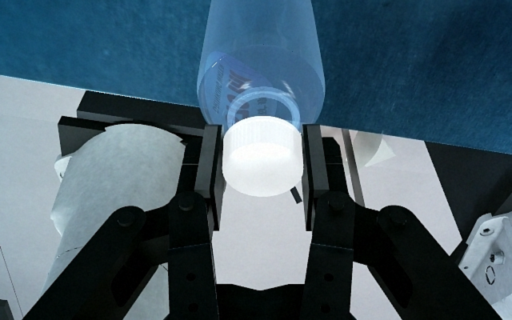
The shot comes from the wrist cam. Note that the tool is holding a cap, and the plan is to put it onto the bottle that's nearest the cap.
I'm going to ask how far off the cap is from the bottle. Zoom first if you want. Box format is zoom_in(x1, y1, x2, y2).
zoom_in(190, 30, 340, 180)
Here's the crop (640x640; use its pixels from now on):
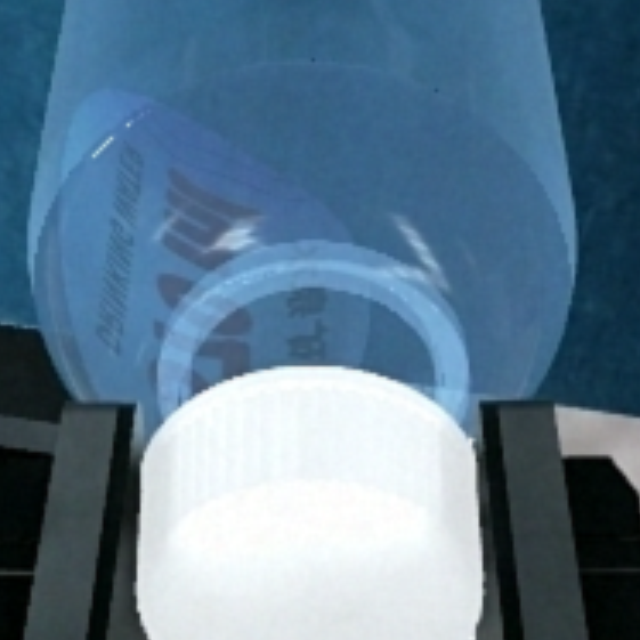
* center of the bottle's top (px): (313, 391)
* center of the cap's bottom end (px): (309, 490)
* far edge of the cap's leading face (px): (309, 600)
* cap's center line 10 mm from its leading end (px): (309, 570)
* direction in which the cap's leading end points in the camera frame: [0.01, -0.75, 0.67]
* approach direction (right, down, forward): [0.01, -0.68, 0.73]
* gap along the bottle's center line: 1.7 cm
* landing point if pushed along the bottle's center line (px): (309, 375)
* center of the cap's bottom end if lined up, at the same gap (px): (313, 506)

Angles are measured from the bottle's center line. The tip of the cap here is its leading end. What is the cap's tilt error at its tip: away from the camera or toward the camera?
The tip is off by 5° toward the camera.

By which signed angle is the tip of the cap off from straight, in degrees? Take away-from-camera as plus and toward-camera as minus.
-5°

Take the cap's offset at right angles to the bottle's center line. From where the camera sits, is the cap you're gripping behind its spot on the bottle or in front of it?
In front

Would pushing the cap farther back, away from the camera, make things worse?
No
